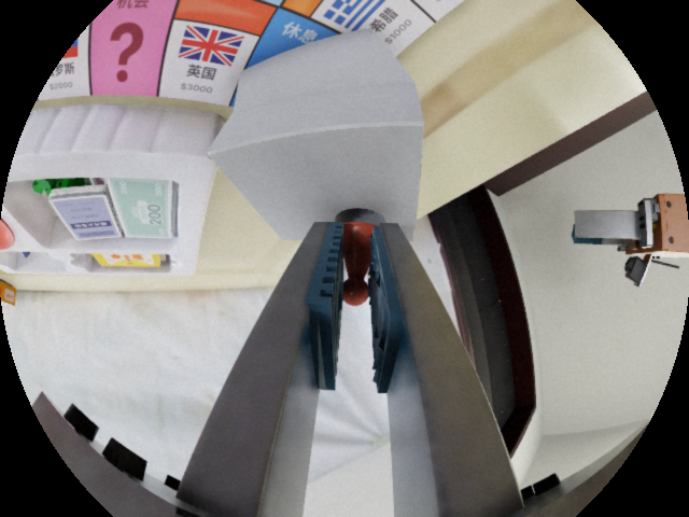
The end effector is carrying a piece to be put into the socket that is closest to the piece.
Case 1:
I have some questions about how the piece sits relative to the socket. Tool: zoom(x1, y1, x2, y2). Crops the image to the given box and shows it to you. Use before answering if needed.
zoom(240, 170, 430, 360)
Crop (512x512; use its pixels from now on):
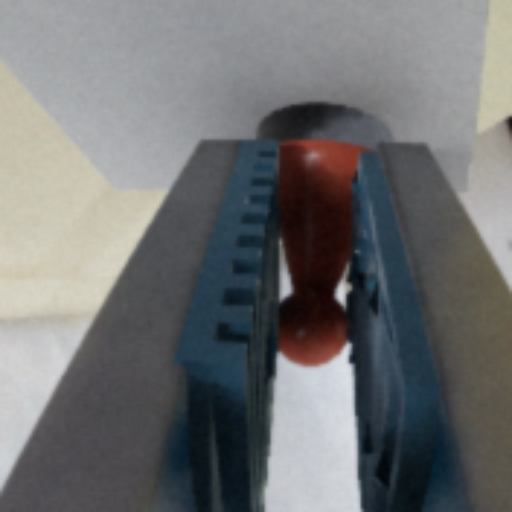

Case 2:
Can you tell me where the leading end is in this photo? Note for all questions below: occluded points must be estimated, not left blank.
(325, 159)

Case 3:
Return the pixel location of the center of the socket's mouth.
(325, 142)

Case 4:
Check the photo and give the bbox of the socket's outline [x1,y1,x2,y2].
[255, 102, 395, 175]

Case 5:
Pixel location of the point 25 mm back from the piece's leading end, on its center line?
(307, 355)

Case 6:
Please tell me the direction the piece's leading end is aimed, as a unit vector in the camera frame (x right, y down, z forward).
[0.10, -0.98, 0.15]

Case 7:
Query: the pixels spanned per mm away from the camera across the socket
3.8

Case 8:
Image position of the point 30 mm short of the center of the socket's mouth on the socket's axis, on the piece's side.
(304, 365)

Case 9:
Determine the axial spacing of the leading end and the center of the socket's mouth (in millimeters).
4 mm

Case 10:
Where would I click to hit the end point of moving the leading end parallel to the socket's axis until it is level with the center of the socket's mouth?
(327, 134)

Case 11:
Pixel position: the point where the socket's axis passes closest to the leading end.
(323, 166)

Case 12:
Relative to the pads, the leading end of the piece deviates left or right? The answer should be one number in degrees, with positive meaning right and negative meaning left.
4.4

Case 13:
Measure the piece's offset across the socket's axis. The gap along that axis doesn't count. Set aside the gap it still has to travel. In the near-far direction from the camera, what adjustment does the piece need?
Move it farther from the camera.

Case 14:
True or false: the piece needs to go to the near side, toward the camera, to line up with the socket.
False

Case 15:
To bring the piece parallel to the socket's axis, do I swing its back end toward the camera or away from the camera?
toward

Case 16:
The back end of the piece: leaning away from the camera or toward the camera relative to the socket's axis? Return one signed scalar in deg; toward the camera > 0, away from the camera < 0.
-13.4
